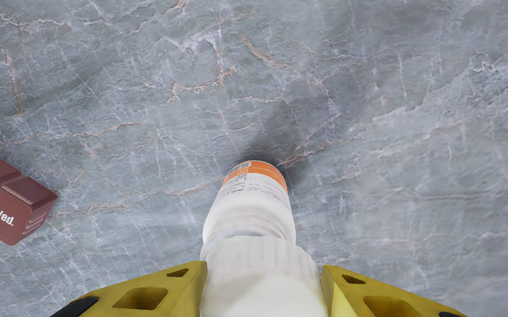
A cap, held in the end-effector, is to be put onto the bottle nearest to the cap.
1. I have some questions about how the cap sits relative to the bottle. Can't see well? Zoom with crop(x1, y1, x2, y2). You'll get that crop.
crop(200, 87, 430, 317)
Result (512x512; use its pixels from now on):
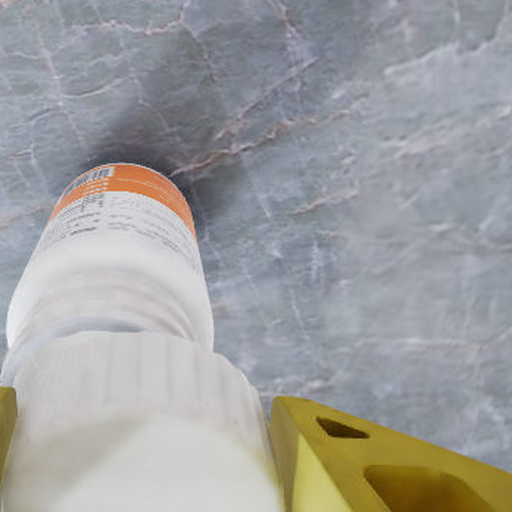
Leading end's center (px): (141, 432)
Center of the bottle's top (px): (100, 410)
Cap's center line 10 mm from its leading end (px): (140, 487)
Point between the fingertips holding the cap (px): (141, 419)
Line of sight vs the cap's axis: 48°
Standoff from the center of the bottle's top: 0.0022 m
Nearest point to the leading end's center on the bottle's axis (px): (98, 419)
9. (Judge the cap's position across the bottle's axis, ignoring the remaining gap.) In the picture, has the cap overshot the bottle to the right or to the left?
It has overshot to the right.
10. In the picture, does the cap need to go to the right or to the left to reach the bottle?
It needs to go to the left.
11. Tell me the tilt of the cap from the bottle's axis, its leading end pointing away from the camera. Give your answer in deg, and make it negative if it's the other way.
-4
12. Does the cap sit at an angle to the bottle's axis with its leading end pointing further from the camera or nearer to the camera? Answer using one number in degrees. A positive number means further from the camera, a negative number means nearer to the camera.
-4
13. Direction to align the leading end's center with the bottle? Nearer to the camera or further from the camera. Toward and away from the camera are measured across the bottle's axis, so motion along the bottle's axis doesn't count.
Nearer
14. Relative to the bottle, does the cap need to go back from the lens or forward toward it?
Forward toward the lens, 1.9 mm.
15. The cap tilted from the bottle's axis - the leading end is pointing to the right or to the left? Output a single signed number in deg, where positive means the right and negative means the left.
0
